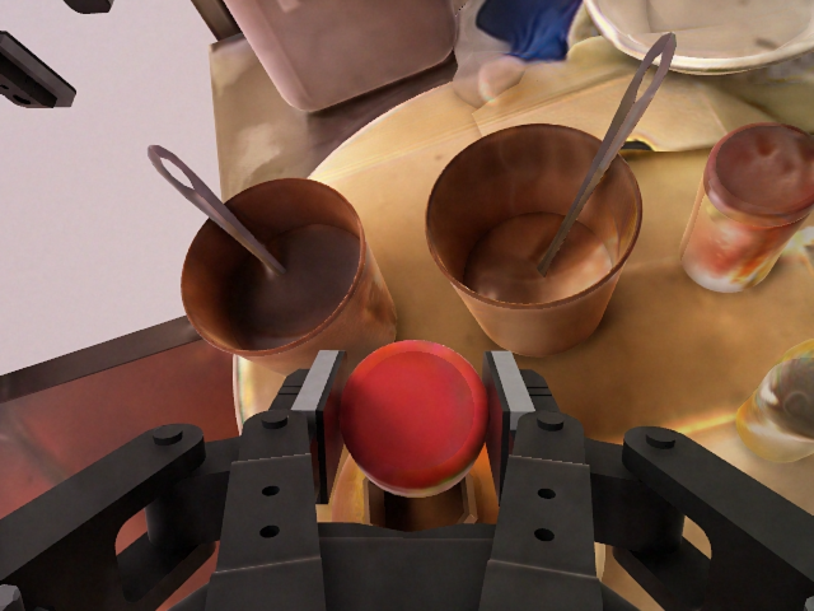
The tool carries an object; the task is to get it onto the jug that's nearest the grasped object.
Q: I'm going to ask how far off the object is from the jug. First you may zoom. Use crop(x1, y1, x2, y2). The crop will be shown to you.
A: crop(260, 181, 690, 611)
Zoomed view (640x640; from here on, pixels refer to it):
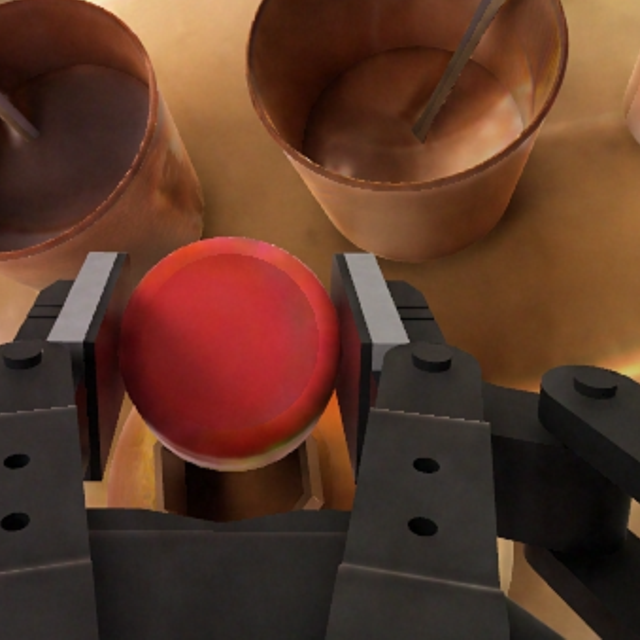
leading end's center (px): (231, 367)
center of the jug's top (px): (230, 470)
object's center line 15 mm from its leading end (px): (230, 348)
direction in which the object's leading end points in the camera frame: [0.02, 0.39, 0.92]
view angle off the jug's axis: 14°
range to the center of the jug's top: 16.7 cm
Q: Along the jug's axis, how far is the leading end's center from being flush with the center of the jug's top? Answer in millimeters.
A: Hard to tell when looking along the axis: about 0 to 14 mm. A look from the side would help.
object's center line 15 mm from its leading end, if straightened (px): (210, 347)
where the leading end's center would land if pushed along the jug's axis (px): (240, 375)
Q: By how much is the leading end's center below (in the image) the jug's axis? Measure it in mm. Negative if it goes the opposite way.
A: -16.8
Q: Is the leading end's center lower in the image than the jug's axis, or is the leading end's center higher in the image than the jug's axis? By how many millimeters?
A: 16.8 mm higher
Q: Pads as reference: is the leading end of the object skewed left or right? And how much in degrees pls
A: 0°
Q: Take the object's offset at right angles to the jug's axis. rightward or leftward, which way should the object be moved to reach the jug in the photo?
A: leftward
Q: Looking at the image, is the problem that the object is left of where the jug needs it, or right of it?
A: It's right of it.
